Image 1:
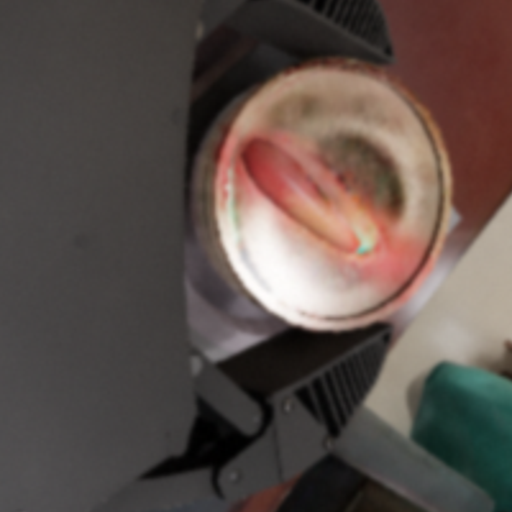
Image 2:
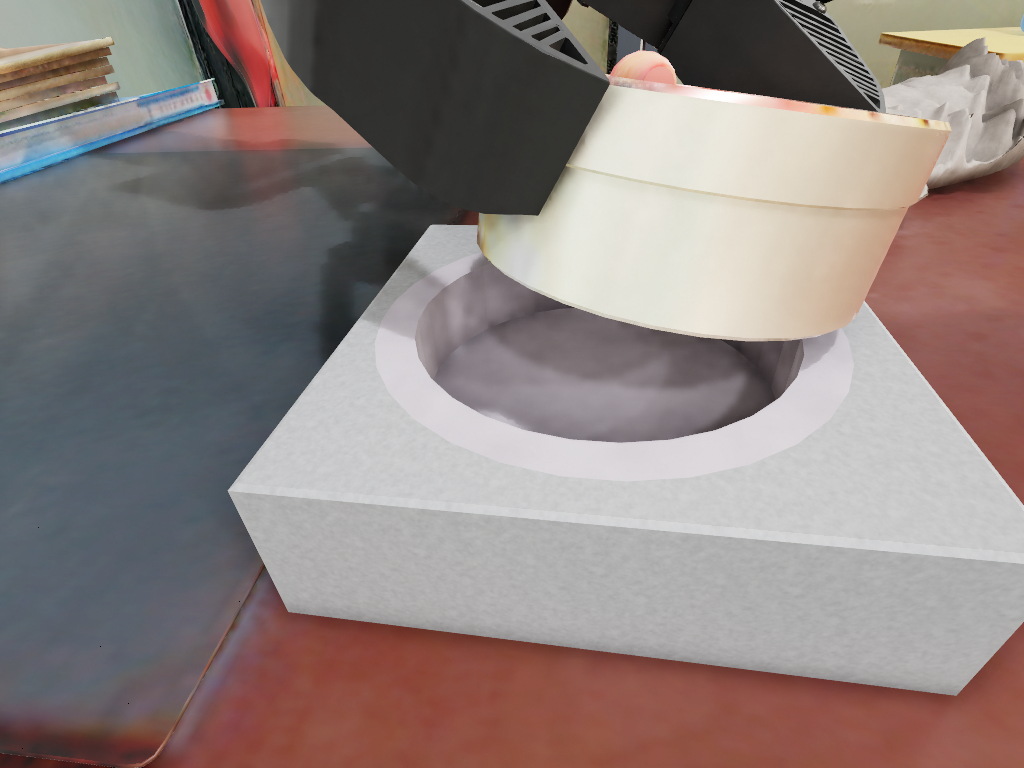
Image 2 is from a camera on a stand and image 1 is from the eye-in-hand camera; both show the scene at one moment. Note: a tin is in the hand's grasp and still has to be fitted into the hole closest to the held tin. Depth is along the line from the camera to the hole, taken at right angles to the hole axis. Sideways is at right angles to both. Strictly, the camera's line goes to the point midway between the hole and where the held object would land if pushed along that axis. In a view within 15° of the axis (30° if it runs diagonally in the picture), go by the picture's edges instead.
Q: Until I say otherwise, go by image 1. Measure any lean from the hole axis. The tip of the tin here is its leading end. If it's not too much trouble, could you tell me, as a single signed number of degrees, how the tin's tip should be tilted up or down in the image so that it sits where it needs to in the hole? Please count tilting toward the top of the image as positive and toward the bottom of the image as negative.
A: +9.7°
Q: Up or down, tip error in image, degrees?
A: Down 9.7°
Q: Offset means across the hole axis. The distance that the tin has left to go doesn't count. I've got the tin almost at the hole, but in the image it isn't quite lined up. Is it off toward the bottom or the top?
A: top
